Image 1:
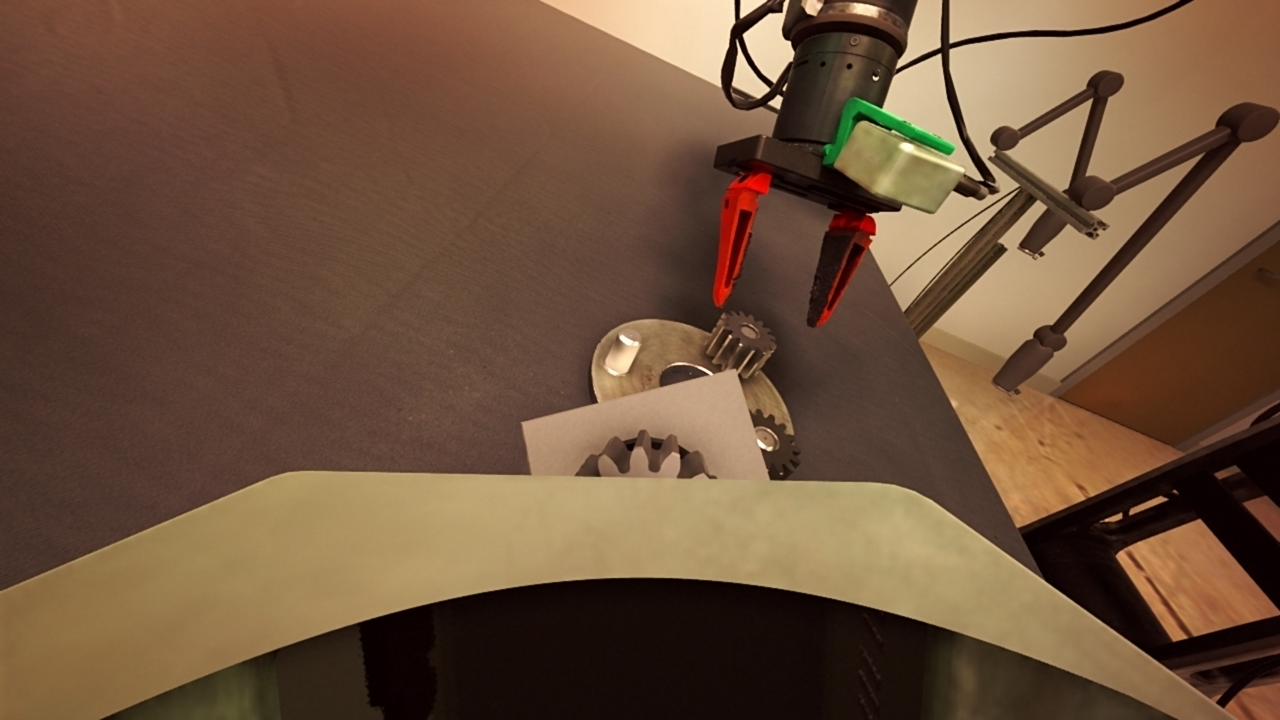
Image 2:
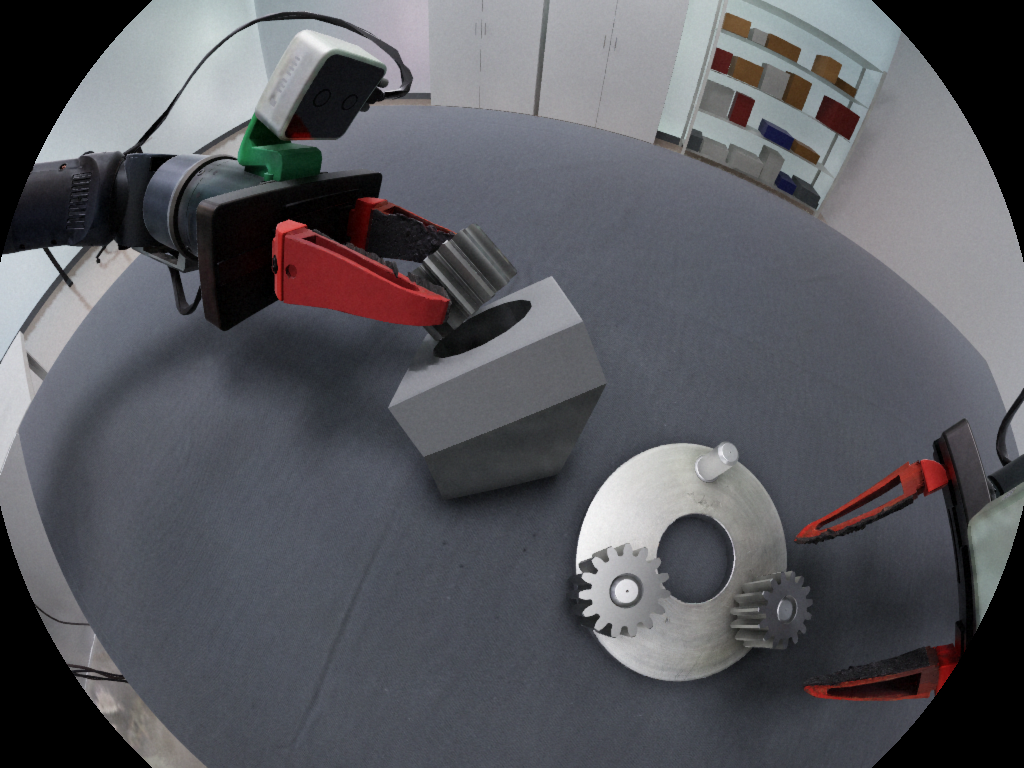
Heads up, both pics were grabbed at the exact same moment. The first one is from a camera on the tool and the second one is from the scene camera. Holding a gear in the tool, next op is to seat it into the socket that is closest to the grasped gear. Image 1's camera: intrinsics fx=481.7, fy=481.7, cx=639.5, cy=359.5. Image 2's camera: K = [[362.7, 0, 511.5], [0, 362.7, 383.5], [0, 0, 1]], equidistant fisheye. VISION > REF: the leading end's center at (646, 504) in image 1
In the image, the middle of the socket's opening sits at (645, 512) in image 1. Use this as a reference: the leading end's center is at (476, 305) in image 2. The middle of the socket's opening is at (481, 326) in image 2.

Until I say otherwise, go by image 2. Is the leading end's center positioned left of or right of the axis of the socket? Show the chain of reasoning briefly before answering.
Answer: Leading end at (476, 305), socket at (481, 326)
Gap along the axis ≈ 9.0 mm
Pushed straight in, it lands at (486, 324)
Its miss has a component of 5.7 px right
Scale that way ≈ 2.47 px/mm
Offset = 5.7 / 2.47 = 2.3 mm
=> Right
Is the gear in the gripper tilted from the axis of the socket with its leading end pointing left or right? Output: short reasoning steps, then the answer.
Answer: Leading end at (476, 305)
20 mm back along its center line: (443, 268)
If it were straight, that would be at (453, 261)
The difference has a component of 12.0 px left
At about 2.59 px/mm, that's 12.0 / 2.59 = 4.6 mm
Its back end leans asin(4.6 / 20) = 13° that way, so its leading end points right
=> Right
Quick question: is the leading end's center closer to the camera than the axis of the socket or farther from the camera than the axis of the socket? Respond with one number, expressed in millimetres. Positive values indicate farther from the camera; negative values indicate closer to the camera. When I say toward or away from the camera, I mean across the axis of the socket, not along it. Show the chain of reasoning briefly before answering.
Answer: Leading end at (476, 305), socket at (481, 326)
Gap along the axis ≈ 9.0 mm
Pushed straight in, it lands at (486, 324)
Its miss has a component of 1.0 px closer to the camera
Scale that way ≈ 0.65 px/mm
Offset = 1.0 / 0.65 = 1.5 mm
=> -1.5
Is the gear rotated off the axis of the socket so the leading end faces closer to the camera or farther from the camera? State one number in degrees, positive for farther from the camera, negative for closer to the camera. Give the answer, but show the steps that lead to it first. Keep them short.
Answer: If it were straight, the gear would be seen about 78° from end-on
It's seen about 86° from end-on
Its back end leans 86 - 78 = 8° farther from the camera, so its leading end points closer to the camera
=> -8
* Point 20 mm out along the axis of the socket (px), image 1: (644, 516)
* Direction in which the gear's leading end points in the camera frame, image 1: [0.05, -0.02, 1.00]
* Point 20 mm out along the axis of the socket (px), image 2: (458, 283)
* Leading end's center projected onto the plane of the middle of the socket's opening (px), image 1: (647, 502)
